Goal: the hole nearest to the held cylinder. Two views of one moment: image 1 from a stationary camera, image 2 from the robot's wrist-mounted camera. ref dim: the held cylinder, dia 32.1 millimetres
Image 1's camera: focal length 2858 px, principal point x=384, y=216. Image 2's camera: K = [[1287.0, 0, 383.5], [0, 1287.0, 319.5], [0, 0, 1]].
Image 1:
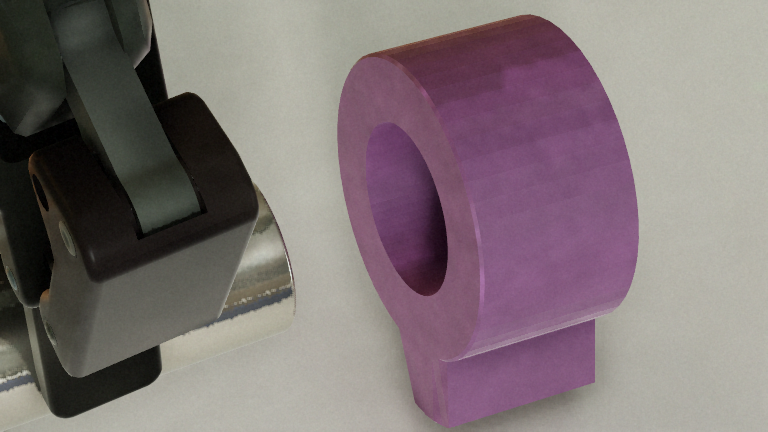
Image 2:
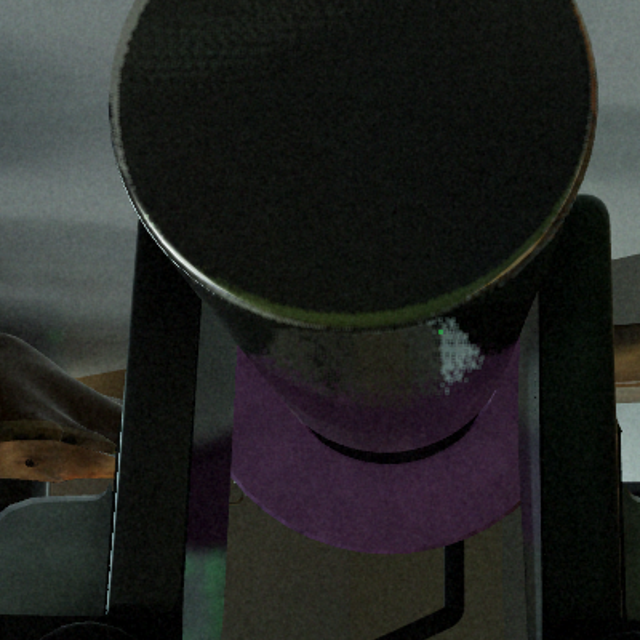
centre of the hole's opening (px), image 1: x=405, y=209
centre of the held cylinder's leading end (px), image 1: x=259, y=248
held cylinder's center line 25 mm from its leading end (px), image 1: x=136, y=290
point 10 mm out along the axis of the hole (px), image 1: x=358, y=222
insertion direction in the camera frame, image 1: [0.89, -0.25, 0.38]
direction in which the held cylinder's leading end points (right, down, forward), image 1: [0.89, -0.30, 0.35]
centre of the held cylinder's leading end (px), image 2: x=385, y=326
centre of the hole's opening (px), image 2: x=388, y=349
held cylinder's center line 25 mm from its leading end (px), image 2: x=379, y=282
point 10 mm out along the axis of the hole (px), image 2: x=388, y=341
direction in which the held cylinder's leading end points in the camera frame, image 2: [0.03, 0.19, 0.98]
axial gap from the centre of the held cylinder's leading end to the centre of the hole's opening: 30.7 mm
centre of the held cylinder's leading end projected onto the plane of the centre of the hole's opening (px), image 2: x=387, y=353
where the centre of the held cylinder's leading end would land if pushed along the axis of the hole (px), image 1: x=406, y=207
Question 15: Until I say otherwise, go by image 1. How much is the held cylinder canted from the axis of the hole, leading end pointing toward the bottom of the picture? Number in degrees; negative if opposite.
-3.0
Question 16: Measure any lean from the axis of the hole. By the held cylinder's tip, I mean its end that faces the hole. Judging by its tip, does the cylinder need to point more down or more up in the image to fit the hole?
down
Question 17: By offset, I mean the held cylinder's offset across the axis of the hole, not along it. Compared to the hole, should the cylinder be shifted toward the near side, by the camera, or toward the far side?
Toward the far side, 0.6 mm.
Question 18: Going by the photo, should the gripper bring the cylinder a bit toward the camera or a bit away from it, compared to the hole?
A bit away from the camera, 0.6 mm.
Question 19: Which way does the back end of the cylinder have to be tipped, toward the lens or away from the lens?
Toward the lens
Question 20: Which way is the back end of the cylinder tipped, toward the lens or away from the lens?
Away from the lens
